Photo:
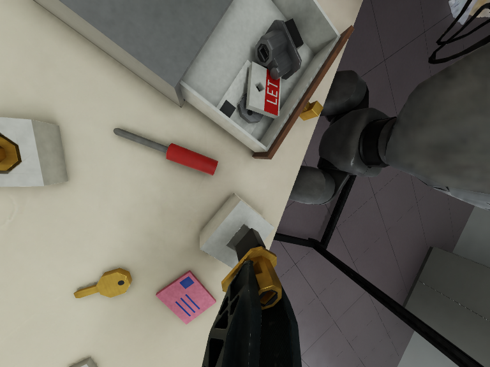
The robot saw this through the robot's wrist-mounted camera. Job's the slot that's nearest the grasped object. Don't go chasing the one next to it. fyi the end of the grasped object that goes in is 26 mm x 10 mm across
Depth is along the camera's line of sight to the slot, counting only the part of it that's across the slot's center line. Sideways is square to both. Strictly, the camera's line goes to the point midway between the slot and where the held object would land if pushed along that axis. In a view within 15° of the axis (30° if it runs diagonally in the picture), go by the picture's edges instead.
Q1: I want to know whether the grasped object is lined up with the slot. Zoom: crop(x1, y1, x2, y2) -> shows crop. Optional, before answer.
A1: crop(180, 170, 320, 310)
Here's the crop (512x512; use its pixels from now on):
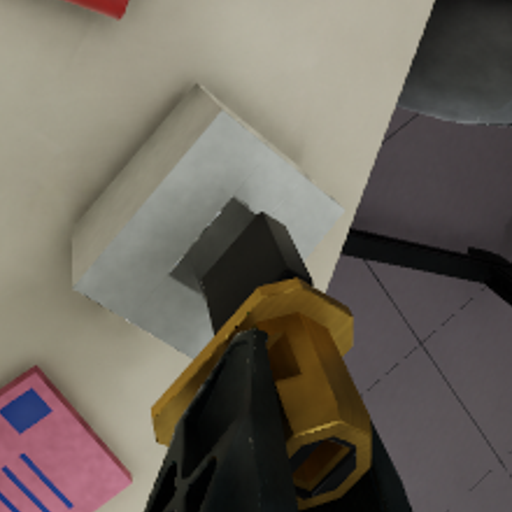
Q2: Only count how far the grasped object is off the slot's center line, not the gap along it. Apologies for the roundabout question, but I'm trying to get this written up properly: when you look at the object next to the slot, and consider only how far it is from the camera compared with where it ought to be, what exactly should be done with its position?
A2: Move it farther from the camera
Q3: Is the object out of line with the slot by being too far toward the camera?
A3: Yes
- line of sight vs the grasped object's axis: 41°
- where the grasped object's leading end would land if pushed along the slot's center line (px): [224, 219]
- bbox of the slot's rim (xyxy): [168, 196, 265, 296]
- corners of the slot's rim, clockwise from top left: [233, 196], [265, 220], [203, 296], [168, 274]
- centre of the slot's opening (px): [218, 246]
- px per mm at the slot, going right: 3.4
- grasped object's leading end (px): [242, 251]
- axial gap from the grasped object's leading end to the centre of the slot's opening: 18.7 mm
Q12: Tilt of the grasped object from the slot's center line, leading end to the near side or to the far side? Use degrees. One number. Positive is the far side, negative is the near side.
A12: -6
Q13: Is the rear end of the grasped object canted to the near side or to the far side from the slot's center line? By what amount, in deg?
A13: 6° to the far side
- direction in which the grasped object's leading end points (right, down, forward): [-0.22, -0.32, 0.92]
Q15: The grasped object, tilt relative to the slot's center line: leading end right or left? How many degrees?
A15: 7° right
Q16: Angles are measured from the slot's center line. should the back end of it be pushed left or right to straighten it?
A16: right
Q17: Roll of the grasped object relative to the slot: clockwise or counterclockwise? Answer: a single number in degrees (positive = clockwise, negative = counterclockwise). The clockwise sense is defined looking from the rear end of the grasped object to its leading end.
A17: -4
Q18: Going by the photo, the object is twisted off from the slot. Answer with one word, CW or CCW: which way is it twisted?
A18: CCW
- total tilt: 9°
